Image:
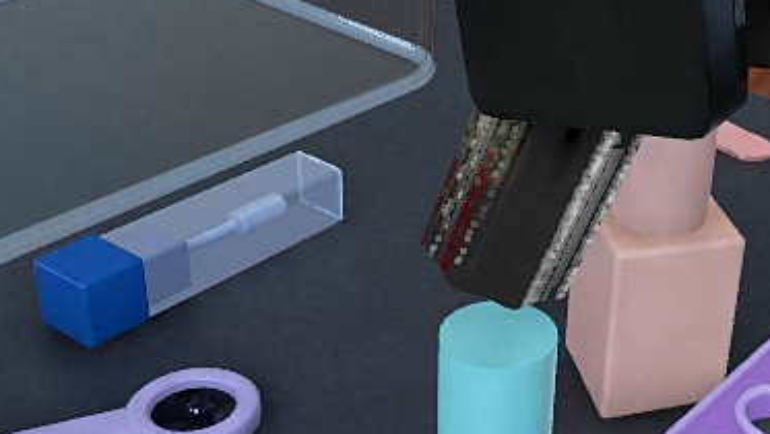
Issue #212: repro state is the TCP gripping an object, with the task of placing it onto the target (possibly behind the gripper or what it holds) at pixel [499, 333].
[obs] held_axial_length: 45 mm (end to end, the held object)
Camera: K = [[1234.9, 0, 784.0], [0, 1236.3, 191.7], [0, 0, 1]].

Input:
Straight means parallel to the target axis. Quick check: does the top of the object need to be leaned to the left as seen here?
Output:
Yes.

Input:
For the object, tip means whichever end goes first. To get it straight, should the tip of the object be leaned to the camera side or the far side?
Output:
Lean it 10° to the camera side.

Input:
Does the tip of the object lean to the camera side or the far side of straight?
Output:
It leans to the far side, by 10°.

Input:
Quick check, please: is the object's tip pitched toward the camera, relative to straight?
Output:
No
